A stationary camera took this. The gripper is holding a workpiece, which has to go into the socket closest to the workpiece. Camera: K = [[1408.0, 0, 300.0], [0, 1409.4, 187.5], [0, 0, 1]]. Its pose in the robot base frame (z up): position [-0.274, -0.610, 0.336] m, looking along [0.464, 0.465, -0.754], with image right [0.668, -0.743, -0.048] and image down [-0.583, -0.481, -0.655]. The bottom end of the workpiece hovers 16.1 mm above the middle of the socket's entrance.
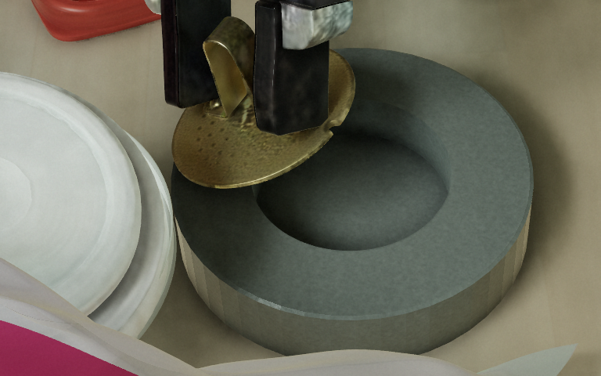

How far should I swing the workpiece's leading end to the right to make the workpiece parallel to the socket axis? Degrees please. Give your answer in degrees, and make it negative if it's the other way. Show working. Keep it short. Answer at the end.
Leading end at (264, 117)
30 mm back along its center line: (220, 41)
If it were straight, that would be at (257, 42)
The difference has a component of 37.0 px to the left
At about 3.59 px/mm, that's 37.0 / 3.59 = 10.3 mm
Its upper end leans asin(10.3 / 30) = 20° that way, so its leading end points to the right
So: -20
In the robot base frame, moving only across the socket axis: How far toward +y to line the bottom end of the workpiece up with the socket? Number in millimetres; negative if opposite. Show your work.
Move to the right ≈ 24.5 mm, along [0.70, -0.71, 0.00]
Move away from the viewer ≈ -9.0 mm, along [0.71, 0.70, 0.00]
y: 24.5 × -0.71 + -9.0 × 0.7 = -23.7 mm
So: -23.7
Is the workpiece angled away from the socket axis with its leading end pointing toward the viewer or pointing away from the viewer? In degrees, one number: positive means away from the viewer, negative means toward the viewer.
-7
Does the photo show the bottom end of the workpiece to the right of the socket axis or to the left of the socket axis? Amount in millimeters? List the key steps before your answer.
Leading end at (264, 117), socket at (350, 171)
Gap along the axis ≈ 16.1 mm
Pushed straight in, it lands at (267, 154)
Its miss has a component of 81.8 px to the left
Scale that way ≈ 3.34 px/mm
Offset = 81.8 / 3.34 = 24.5 mm
So: 24.5 mm left
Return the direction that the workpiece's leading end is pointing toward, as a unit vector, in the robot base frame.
[0.16, -0.32, -0.93]
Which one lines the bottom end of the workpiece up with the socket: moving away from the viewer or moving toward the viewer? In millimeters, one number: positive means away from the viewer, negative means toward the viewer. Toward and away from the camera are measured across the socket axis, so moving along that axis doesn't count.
-9.0
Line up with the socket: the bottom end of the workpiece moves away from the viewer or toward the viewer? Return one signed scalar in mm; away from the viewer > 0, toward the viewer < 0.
-9.0
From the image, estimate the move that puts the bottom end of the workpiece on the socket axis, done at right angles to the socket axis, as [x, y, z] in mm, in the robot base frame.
[10.8, -23.8, 0.0]
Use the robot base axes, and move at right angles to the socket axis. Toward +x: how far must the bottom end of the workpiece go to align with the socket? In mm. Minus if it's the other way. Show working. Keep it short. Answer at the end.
Move to the right ≈ 24.5 mm, along [0.70, -0.71, 0.00]
Move away from the viewer ≈ -9.0 mm, along [0.71, 0.70, 0.00]
x: 24.5 × 0.7 + -9.0 × 0.71 = 10.8 mm
So: 10.8
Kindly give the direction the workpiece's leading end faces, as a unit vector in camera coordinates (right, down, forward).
[0.39, 0.67, 0.63]
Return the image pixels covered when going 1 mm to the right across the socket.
3.4
